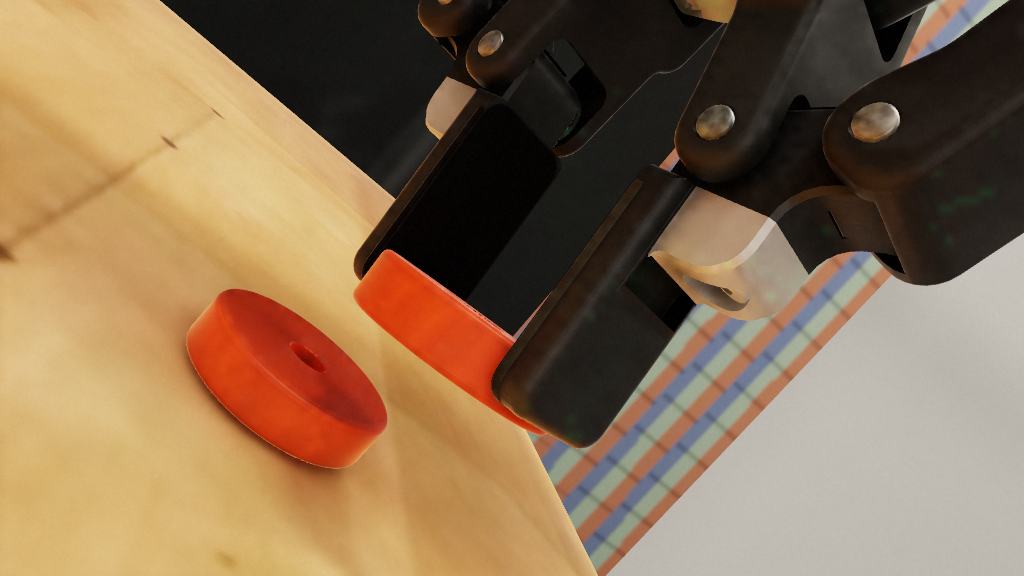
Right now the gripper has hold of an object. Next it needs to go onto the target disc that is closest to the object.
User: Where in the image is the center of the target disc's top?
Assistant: (308, 356)
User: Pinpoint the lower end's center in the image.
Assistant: (448, 365)
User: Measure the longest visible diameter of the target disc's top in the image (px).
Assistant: 216 px
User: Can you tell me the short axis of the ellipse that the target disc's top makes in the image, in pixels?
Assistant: 67 px
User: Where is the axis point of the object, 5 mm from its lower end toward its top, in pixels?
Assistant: (467, 339)
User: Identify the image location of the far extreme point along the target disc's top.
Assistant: (332, 339)
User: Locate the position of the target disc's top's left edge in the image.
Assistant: (227, 286)
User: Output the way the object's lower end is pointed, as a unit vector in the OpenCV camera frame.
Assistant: [-0.59, 0.81, -0.03]
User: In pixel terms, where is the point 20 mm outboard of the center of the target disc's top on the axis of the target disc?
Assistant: (383, 272)
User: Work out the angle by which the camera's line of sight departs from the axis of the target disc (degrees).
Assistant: 72°
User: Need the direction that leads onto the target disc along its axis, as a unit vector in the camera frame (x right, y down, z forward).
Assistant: [-0.67, 0.74, 0.08]
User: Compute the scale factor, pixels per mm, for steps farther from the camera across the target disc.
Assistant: 1.8
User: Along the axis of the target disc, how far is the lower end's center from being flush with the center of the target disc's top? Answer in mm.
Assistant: 18.7 mm
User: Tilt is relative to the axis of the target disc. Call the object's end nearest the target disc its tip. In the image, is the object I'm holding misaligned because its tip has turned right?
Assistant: Yes
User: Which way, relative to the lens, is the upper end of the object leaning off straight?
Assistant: Away from the lens
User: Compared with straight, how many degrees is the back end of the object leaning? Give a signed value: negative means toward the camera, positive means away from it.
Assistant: +7°
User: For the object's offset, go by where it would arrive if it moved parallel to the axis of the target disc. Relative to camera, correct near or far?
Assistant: Far
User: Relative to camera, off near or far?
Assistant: Near
